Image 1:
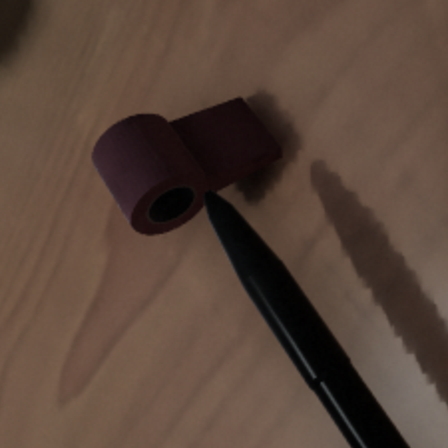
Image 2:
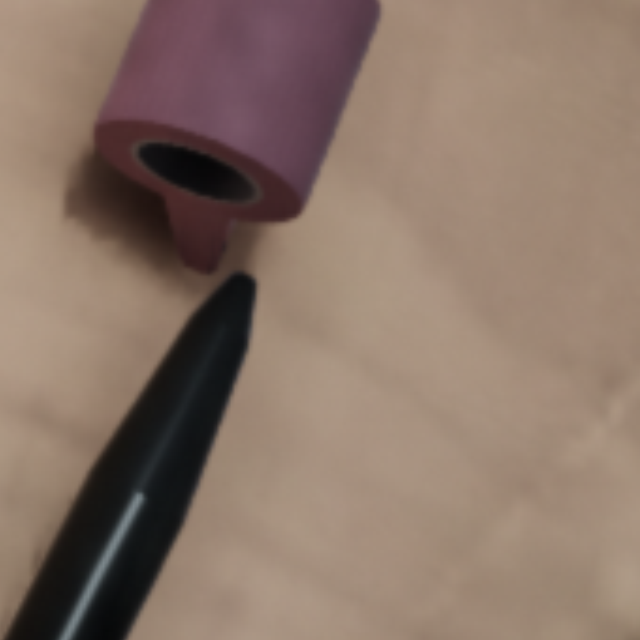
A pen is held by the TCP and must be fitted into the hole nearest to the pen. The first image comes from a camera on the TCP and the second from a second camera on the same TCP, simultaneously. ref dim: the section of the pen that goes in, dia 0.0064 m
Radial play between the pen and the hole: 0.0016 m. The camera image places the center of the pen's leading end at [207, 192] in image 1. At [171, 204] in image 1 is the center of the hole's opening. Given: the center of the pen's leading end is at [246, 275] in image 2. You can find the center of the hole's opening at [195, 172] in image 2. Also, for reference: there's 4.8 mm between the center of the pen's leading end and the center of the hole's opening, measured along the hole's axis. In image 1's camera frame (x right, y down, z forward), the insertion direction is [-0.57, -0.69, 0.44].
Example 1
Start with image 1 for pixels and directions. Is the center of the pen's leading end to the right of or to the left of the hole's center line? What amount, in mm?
Right, 6.8 mm
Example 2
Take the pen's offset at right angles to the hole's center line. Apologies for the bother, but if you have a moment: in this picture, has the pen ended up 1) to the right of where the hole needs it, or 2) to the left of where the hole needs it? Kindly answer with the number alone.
1
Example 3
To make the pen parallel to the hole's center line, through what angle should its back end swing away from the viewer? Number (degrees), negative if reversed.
-5
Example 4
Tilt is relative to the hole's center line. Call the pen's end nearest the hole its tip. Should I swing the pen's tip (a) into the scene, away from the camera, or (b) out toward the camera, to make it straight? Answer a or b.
a
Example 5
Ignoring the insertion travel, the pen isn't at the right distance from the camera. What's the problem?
It's too close to the camera.
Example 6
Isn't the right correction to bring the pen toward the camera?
No
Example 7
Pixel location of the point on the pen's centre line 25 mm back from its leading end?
[279, 297]
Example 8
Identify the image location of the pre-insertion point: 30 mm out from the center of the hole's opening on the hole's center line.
[251, 324]
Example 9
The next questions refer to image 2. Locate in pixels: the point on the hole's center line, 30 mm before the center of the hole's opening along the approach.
[50, 529]
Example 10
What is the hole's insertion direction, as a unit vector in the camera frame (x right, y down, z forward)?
[0.40, -0.89, 0.22]
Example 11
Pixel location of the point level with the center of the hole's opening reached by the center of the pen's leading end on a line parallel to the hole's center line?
[268, 220]
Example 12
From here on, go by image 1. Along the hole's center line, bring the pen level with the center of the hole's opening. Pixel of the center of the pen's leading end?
[194, 175]
